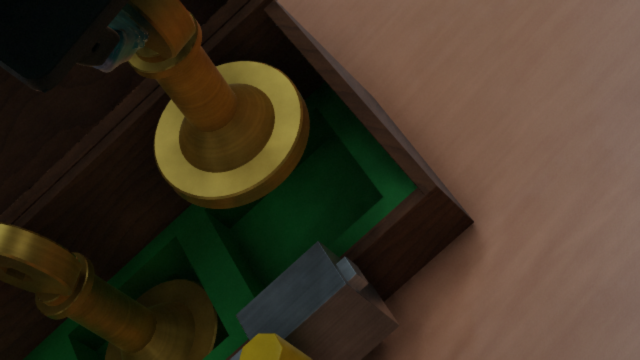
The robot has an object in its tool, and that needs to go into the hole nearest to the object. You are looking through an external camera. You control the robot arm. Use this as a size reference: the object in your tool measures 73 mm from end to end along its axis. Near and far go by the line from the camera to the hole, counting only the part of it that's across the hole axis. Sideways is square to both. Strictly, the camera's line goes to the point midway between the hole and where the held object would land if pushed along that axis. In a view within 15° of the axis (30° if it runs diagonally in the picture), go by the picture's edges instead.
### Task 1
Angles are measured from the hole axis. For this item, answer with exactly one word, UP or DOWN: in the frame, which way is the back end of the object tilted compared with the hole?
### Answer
UP
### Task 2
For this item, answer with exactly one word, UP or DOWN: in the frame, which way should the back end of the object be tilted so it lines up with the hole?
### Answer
DOWN
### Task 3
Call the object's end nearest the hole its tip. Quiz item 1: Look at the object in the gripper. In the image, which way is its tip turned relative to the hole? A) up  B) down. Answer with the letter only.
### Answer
B
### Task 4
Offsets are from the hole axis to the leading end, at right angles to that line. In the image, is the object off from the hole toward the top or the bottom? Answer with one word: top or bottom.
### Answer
top
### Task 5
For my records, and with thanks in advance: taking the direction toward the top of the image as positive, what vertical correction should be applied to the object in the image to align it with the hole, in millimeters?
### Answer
-3.9 mm
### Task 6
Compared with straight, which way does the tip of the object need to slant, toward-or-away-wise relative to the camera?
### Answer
Toward the camera
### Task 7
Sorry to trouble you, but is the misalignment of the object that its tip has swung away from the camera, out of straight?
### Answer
Yes
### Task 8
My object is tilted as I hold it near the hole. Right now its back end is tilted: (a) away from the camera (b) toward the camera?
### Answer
b
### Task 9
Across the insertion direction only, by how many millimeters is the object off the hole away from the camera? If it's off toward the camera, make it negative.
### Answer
-1.1 mm
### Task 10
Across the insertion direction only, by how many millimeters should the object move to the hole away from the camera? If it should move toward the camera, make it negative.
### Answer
+1.1 mm
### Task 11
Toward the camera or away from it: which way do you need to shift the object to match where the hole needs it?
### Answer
Away
